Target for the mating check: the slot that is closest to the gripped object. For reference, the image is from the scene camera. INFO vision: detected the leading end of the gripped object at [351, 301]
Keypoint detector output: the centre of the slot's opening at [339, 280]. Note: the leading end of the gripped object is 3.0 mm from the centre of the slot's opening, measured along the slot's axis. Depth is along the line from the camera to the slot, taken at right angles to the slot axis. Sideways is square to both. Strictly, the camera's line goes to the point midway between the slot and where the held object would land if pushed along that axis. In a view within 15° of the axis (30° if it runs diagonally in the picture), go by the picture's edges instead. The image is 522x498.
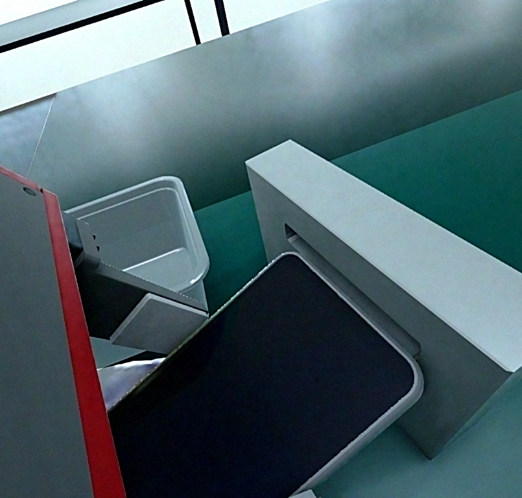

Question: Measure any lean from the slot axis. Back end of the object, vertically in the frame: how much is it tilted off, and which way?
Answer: 9°, down
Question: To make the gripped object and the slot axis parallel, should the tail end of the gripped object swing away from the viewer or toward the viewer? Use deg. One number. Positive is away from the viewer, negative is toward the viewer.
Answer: -17
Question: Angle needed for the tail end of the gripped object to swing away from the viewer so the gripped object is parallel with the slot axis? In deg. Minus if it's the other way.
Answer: -17
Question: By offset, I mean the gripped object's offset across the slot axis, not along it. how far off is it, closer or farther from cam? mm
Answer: closer, 5.2 mm
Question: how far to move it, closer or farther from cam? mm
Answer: farther, 5.2 mm
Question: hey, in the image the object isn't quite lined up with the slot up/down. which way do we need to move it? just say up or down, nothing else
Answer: up
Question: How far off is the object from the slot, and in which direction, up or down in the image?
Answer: 9.4 mm down
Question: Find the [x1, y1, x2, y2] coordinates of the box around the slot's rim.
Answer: [283, 221, 423, 363]
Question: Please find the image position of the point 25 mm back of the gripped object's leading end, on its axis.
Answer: [305, 342]
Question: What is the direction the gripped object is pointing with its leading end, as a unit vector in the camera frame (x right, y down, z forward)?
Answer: [0.74, -0.67, -0.03]
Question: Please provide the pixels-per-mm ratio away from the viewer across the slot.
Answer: 1.0
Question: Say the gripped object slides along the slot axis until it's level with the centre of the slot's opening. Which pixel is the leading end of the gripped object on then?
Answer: [357, 297]
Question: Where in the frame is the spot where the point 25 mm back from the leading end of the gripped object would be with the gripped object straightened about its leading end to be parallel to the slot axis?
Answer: [300, 333]
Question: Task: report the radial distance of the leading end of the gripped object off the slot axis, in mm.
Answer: 10.8
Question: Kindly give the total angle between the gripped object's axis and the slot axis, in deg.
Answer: 19
